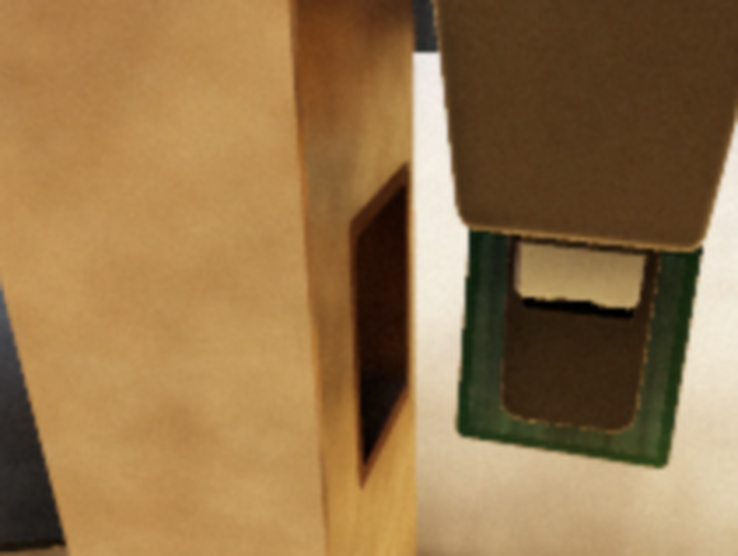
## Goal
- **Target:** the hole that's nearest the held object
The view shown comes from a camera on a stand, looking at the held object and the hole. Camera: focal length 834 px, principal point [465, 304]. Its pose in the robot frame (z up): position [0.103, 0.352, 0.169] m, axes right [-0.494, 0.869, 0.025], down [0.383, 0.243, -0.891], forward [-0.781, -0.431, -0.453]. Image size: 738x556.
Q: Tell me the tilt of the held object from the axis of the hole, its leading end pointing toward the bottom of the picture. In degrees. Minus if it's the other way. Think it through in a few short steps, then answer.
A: Leading end at [475, 309]
30 mm back along its center line: [647, 331]
If it were straight, that would be at [647, 329]
The difference has a component of 2.5 px toward the bottom of the picture
At about 5.86 px/mm, that's 2.5 / 5.86 = 0.4 mm
Its rear end leans asin(0.4 / 30) = 1° that way, so its leading end points toward the top of the picture
=> -1
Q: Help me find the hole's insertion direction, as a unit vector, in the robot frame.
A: [0.31, -0.95, 0.00]
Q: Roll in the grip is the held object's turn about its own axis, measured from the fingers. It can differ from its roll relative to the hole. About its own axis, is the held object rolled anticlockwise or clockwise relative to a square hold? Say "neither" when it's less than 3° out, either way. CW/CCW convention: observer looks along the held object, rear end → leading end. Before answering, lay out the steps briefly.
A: Across its leading end, its midline runs from [468, 408] to [483, 200]
Square in the fingers, that would run from [472, 399] to [479, 206]
So it's rolled about 11° clockwise
=> Clockwise
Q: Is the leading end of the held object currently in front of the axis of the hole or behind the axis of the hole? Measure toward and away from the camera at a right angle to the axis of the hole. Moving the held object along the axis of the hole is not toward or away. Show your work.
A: Leading end at [475, 309], hole at [384, 322]
Gap along the axis ≈ 13.0 mm
Pushed straight in, it lands at [404, 300]
Its miss has a component of 17.2 px away from the viewer
Scale that way ≈ 1.46 px/mm
Offset = 17.2 / 1.46 = 11.8 mm
=> Behind
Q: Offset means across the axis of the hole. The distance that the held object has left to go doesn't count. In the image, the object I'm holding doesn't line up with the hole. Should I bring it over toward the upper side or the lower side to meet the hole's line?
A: lower
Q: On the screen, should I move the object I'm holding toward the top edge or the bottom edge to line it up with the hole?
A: bottom
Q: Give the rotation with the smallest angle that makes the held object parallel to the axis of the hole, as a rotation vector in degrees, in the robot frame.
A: [0, 0, 1]
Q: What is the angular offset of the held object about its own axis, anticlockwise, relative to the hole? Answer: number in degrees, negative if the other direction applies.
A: -9
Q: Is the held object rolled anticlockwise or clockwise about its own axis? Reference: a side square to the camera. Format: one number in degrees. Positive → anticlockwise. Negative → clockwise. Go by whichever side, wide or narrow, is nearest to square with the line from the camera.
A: 19
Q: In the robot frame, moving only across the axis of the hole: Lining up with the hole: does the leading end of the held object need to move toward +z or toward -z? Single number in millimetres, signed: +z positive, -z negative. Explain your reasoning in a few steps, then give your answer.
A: Move toward the bottom of the picture ≈ 4.2 mm, along [0.45, 0.15, -0.88]
Move away from the viewer ≈ -11.8 mm, along [-0.84, -0.27, -0.48]
z: 4.2 × -0.88 + -11.8 × -0.48 = 2.0 mm
=> 2.0
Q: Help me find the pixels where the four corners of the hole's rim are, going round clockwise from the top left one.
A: [405, 180], [407, 382], [362, 470], [353, 241]
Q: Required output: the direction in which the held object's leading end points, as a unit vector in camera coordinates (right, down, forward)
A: [-0.98, -0.13, 0.18]
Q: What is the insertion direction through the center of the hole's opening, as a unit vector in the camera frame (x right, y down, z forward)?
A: [-0.98, -0.11, 0.17]
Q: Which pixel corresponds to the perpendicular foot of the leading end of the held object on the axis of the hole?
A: [461, 332]
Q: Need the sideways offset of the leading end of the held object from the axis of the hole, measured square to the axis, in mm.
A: 12.5
